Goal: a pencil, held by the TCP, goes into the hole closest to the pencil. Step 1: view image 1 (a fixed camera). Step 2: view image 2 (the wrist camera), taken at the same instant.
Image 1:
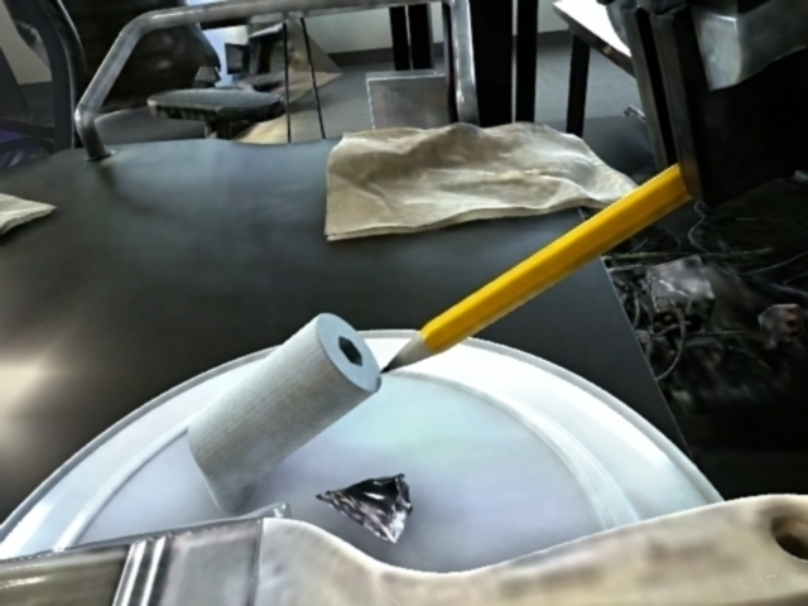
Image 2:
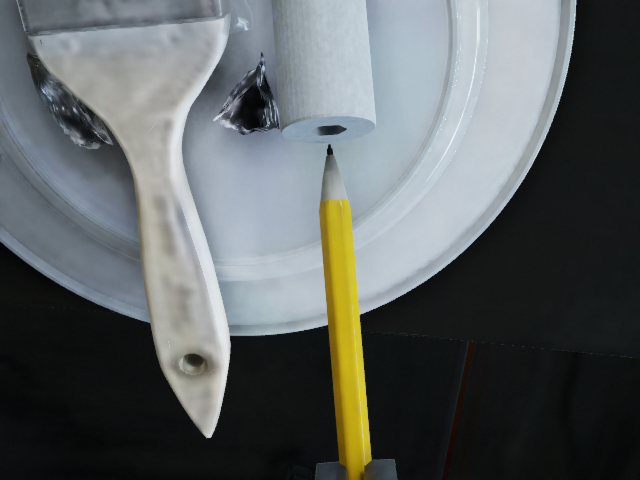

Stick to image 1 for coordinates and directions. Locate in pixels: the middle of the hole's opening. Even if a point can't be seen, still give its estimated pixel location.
[350, 351]

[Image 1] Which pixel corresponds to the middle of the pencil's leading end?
[380, 372]

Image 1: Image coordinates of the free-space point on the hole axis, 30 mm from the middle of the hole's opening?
[455, 269]

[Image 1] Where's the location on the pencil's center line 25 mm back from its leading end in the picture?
[471, 315]

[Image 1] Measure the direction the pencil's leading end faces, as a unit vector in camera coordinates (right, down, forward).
[-0.81, 0.54, 0.23]

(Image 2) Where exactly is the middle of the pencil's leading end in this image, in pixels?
[329, 144]

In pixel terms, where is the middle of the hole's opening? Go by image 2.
[328, 130]

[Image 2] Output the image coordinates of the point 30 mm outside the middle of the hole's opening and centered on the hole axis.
[338, 263]

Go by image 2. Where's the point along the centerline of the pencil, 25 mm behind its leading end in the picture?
[337, 249]

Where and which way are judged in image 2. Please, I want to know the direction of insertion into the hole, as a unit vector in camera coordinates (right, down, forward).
[-0.07, -0.99, 0.13]

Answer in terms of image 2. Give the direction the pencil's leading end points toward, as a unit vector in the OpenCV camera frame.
[-0.08, -1.00, 0.04]

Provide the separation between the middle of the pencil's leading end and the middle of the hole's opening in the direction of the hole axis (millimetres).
0.7

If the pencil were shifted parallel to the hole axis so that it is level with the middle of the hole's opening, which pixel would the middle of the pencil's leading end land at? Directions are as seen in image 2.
[329, 141]

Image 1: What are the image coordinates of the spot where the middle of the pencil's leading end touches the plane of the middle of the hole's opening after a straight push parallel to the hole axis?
[378, 374]

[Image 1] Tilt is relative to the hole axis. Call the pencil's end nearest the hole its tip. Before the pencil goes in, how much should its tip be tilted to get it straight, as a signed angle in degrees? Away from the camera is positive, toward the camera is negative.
+3°

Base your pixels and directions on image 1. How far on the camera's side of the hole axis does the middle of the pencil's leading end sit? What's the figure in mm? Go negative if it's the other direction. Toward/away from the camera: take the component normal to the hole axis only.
-5.0

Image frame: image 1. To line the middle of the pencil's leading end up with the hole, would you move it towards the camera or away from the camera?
towards
